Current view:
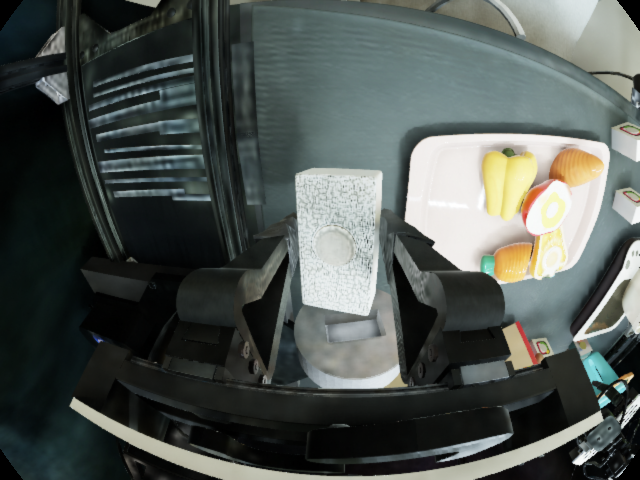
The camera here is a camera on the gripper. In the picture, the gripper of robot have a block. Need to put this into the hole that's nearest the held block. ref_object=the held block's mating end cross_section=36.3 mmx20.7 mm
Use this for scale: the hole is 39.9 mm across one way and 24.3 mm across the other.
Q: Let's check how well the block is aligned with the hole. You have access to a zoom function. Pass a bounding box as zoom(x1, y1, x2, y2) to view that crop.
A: zoom(180, 120, 510, 450)
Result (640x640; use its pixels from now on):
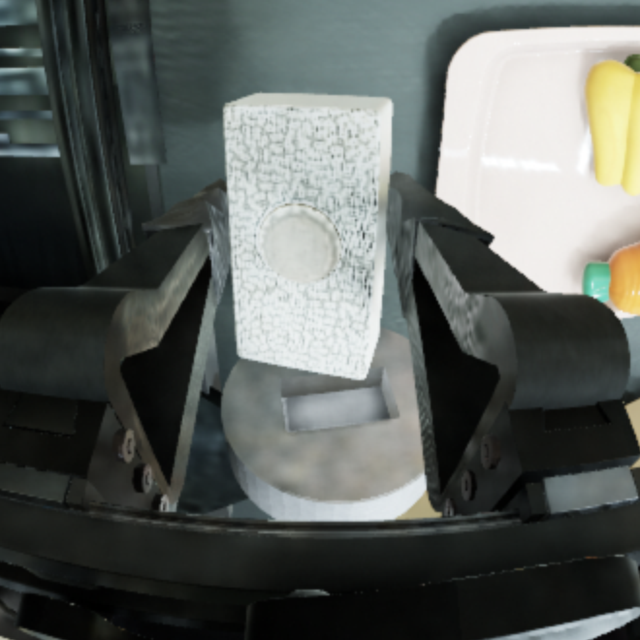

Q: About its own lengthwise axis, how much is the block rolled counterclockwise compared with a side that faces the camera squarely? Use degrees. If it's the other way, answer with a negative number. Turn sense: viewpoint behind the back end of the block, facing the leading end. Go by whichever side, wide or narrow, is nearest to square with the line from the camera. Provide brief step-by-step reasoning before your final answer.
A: Across its leading end, its midline runs from (250, 337) to (372, 359)
Square to the camera, that would run from (246, 347) to (373, 349)
So it's rolled about 15° clockwise
=> -15

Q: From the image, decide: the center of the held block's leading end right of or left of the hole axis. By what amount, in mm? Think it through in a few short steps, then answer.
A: Leading end at (309, 348), hole at (338, 398)
Gap along the axis ≈ 39.6 mm
Pushed straight in, it lands at (307, 427)
Its miss has a component of 28.9 px left
Scale that way ≈ 2.88 px/mm
Offset = 28.9 / 2.88 = 10.0 mm
=> left, 10.0 mm

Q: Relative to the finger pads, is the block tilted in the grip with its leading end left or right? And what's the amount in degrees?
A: 0°

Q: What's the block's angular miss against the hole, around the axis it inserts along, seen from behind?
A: 25 degrees clockwise

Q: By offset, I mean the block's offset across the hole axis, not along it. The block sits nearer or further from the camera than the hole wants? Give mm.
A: Nearer, 13.3 mm.

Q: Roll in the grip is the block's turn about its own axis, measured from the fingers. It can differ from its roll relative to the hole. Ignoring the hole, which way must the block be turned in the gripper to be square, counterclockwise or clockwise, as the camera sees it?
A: It must be turned counterclockwise in the gripper.

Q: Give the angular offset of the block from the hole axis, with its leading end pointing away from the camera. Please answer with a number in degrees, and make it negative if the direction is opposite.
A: -11

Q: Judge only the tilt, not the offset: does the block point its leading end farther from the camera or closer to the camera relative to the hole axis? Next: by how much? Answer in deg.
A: closer, 11°

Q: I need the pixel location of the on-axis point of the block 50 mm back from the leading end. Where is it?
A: (311, 178)

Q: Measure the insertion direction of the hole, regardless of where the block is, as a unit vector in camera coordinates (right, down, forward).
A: [0.04, 0.83, 0.56]

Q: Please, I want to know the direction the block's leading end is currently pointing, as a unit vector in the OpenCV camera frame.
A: [0.02, 0.92, 0.39]

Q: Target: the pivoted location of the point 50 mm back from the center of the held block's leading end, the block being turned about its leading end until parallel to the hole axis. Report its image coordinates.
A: (311, 194)
